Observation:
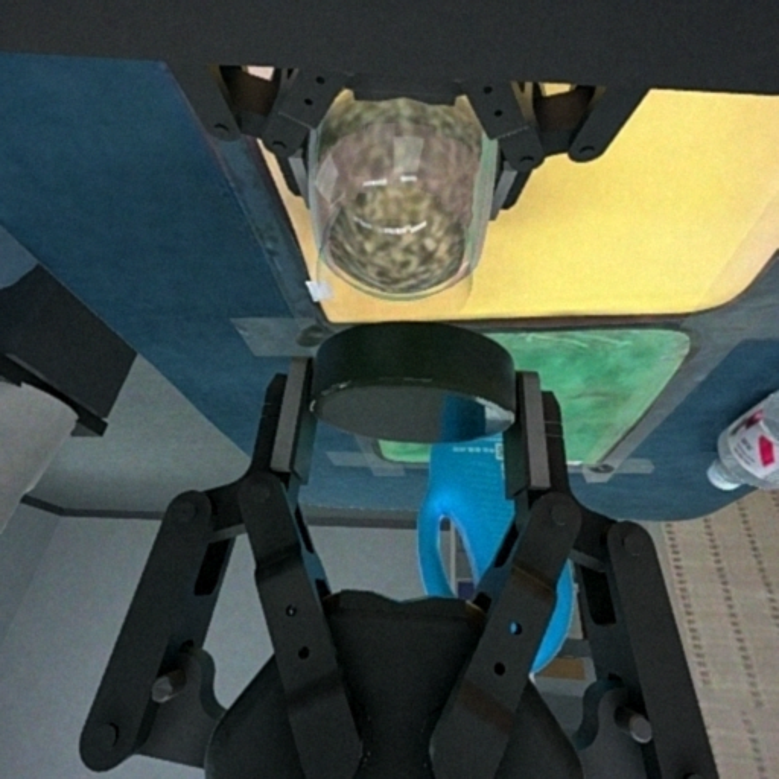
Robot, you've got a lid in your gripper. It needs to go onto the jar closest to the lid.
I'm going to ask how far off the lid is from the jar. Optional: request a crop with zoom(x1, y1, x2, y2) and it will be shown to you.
zoom(200, 180, 540, 520)
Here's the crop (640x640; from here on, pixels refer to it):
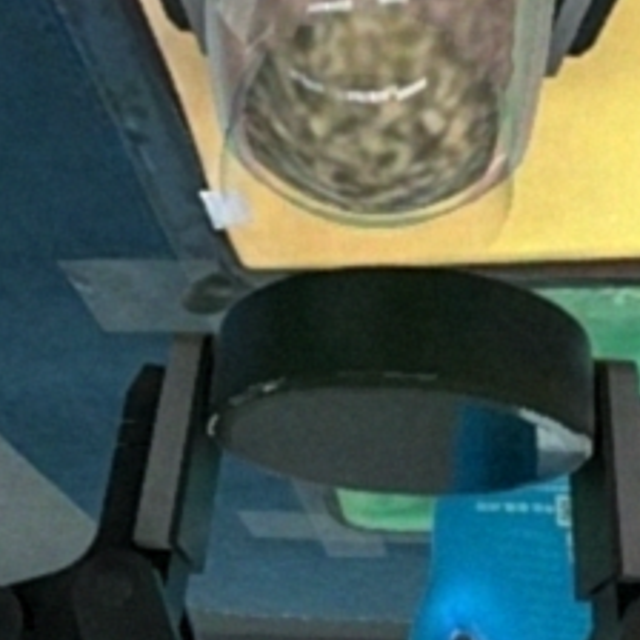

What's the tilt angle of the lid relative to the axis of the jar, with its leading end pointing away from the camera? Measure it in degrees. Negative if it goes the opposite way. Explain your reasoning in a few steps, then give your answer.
If it were straight, the lid would be seen about 56° from end-on
It's seen about 66° from end-on
Its rear end leans 66 - 56 = 10° farther from the camera, so its leading end points closer to the camera
Final answer: -10

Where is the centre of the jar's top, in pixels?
[368, 161]

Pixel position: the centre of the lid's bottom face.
[402, 354]

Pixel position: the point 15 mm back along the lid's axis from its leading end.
[397, 434]

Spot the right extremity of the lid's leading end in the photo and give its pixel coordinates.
[585, 367]

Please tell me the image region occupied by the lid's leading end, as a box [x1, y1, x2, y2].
[219, 261, 591, 414]

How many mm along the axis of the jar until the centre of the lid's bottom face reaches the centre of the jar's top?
48.9 mm

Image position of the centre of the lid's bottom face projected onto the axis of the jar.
[349, 352]

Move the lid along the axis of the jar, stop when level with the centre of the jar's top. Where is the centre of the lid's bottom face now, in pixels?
[412, 161]

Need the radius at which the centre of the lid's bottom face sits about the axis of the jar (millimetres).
9.4 mm
